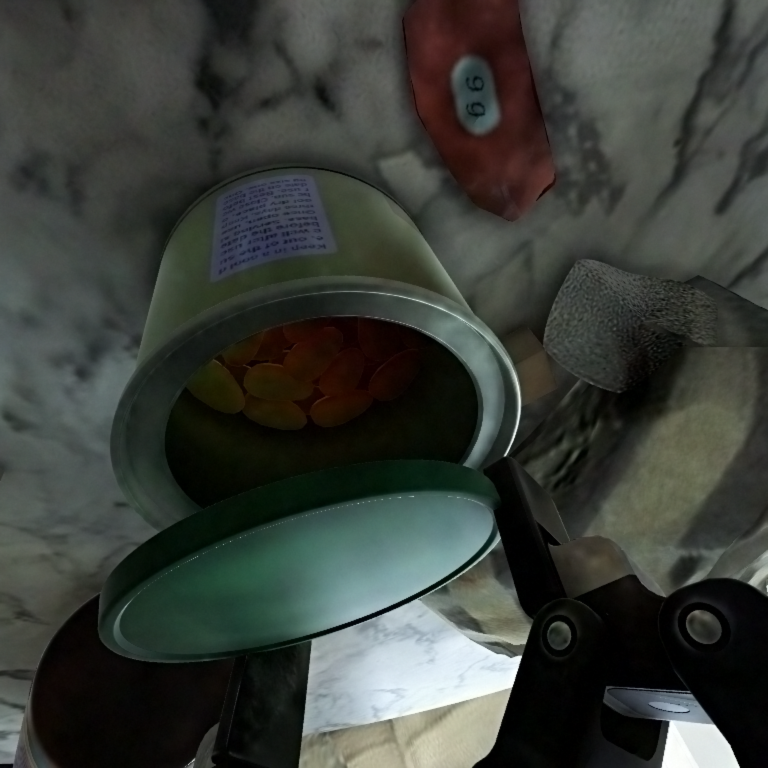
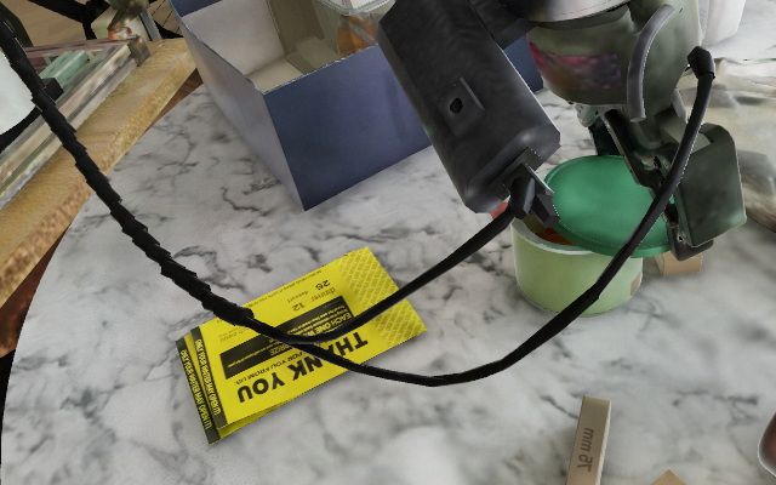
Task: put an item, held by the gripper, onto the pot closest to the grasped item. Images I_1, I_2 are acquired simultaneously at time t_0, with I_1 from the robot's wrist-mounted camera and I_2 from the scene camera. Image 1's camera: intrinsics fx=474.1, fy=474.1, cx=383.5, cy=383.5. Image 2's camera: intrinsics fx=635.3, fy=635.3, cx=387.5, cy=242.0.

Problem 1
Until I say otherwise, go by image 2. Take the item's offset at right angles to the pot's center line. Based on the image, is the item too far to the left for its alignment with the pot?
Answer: No
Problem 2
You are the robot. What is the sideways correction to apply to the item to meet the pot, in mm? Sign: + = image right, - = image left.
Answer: -22 mm
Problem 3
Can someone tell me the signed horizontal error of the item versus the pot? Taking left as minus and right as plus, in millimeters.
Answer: +22 mm
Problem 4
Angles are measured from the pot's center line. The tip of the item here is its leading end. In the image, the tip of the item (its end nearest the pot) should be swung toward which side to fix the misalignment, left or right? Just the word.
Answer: right
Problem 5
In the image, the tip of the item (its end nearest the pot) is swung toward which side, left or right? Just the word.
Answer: left
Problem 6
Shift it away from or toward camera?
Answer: Away
